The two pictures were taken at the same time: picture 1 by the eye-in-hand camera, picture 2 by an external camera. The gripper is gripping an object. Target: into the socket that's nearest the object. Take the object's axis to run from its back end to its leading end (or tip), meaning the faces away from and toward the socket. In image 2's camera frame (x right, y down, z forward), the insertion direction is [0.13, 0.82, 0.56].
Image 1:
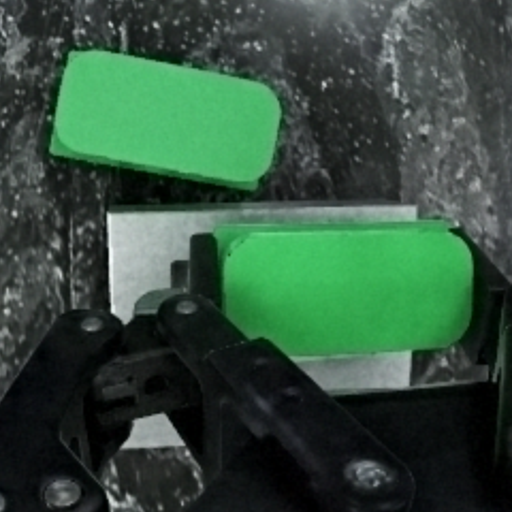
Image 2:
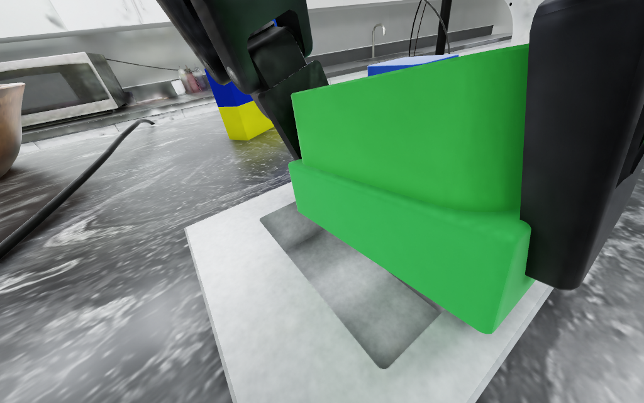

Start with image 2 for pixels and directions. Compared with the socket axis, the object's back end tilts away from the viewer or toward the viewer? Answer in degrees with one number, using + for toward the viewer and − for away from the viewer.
-10
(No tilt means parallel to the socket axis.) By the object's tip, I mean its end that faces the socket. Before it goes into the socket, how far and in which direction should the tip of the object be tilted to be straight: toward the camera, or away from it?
10° away from the camera
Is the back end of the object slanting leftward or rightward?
It slants leftward.
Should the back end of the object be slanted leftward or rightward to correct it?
It should be slanted rightward.
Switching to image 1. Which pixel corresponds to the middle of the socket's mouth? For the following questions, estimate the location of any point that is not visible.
[280, 310]
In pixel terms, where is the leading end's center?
[323, 277]
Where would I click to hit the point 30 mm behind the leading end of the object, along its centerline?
[345, 290]
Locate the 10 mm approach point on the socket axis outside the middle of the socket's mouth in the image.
[289, 319]
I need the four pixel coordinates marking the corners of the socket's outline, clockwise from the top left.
[170, 260], [382, 251], [378, 354], [173, 370]
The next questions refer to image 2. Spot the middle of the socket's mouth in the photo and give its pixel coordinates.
[342, 242]
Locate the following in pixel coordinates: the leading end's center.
[393, 225]
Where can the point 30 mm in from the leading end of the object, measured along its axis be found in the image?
[392, 117]
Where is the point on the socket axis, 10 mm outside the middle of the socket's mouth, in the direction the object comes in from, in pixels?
[339, 217]
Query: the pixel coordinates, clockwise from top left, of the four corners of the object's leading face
[296, 210], [359, 185], [560, 250], [488, 339]
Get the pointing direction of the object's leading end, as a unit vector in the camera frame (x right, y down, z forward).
[0.14, 0.90, 0.41]
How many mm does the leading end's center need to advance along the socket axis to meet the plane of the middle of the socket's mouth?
7.3 mm
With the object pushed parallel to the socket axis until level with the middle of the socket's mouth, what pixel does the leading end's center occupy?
[392, 243]
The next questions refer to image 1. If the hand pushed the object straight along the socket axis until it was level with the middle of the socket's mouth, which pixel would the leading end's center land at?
[316, 272]
